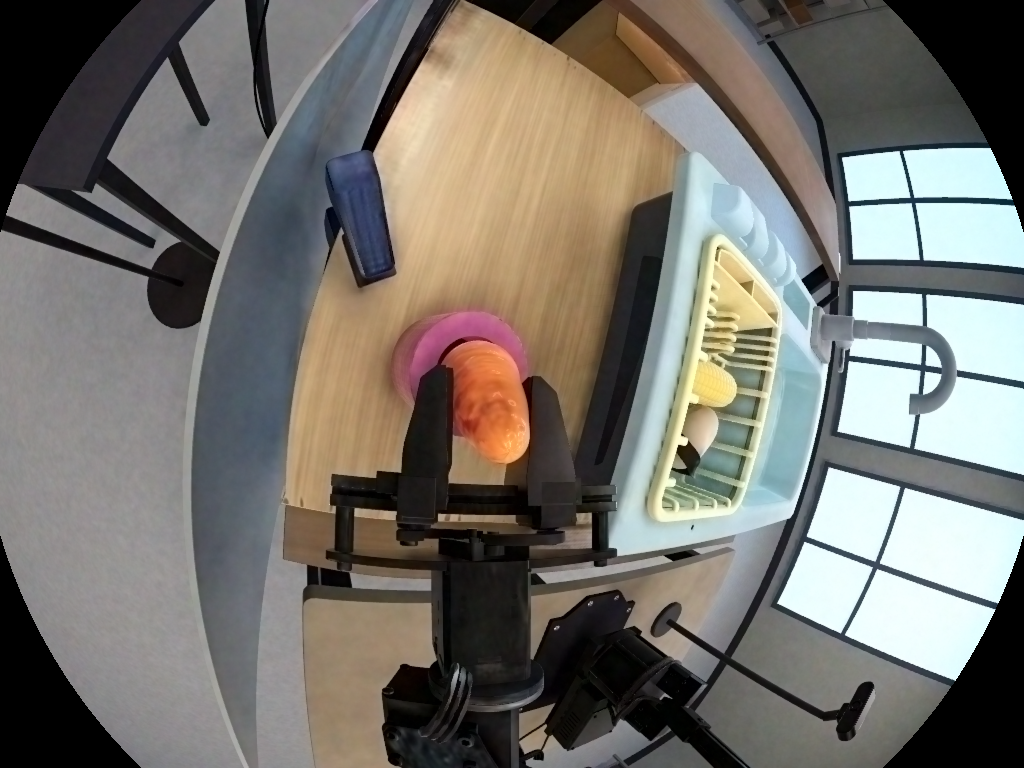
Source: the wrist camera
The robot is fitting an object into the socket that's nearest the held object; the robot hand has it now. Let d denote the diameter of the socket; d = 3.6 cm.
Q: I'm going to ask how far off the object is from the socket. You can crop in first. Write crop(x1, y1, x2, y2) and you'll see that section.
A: crop(330, 240, 620, 530)
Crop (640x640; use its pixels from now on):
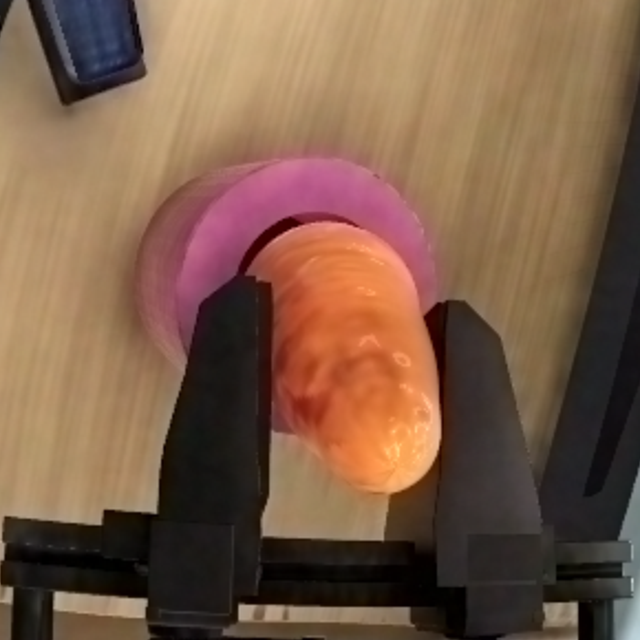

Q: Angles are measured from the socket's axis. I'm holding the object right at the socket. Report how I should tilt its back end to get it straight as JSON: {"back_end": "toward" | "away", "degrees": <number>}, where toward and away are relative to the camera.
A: {"back_end": "away", "degrees": 9}

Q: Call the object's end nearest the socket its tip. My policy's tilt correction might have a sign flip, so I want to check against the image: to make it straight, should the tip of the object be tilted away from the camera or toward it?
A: The tip should be tilted toward the camera.

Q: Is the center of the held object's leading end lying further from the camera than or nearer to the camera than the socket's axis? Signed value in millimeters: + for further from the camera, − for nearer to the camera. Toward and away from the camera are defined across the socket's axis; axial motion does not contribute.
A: -5.6

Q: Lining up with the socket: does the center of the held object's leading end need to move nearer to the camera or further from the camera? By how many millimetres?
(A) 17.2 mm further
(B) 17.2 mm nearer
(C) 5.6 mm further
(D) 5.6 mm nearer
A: C

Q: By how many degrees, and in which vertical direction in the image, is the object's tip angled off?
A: 17° up

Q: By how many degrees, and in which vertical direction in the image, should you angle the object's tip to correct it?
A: 17° down
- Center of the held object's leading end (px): (321, 301)
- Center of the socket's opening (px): (314, 297)
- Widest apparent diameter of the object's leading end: 168 px
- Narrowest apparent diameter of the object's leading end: 154 px
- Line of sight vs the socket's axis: 23 degrees
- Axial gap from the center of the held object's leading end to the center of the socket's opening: 17.1 mm
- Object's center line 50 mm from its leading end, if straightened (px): (465, 343)
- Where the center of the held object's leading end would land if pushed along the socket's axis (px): (290, 292)
